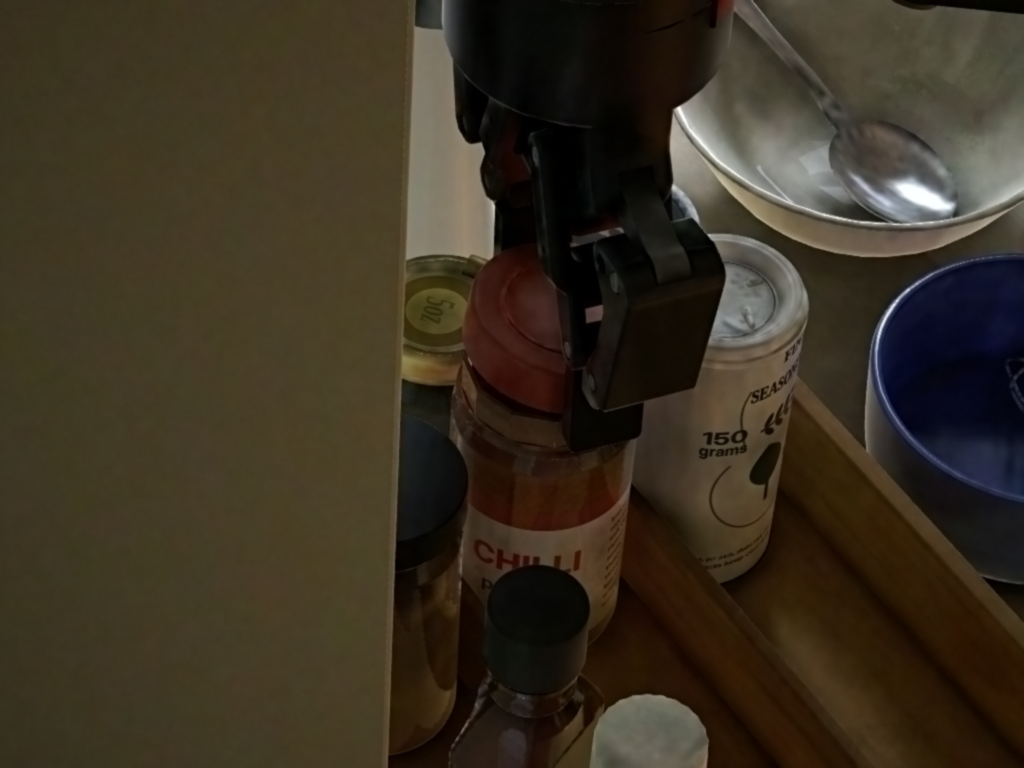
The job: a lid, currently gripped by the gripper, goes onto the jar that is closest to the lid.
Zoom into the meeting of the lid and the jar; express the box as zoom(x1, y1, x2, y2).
zoom(430, 180, 770, 520)
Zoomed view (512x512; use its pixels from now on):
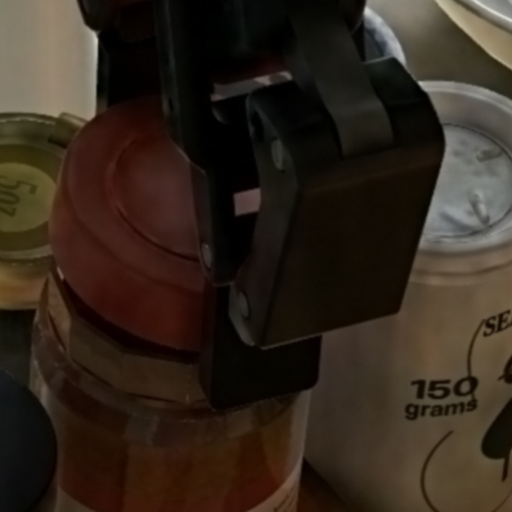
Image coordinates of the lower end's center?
(193, 246)
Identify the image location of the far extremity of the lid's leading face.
(199, 146)
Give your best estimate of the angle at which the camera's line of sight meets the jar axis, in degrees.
42
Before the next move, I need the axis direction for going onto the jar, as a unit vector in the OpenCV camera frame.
[-0.04, 0.67, 0.74]
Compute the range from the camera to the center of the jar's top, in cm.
90.6 cm
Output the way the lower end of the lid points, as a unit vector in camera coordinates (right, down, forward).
[-0.18, 0.69, 0.70]
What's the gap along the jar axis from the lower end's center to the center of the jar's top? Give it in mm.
5.0 mm
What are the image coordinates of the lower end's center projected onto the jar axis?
(181, 247)
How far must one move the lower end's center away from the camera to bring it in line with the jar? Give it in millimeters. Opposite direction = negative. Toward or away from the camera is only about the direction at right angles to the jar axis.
-0.4
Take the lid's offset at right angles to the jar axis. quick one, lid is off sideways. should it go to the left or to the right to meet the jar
to the left
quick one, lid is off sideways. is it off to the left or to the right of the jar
to the right
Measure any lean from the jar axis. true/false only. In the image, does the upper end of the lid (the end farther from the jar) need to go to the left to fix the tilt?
true
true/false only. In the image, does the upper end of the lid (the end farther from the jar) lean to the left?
false
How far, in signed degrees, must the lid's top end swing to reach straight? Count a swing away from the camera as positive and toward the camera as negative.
-3°
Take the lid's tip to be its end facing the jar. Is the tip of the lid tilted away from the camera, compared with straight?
No
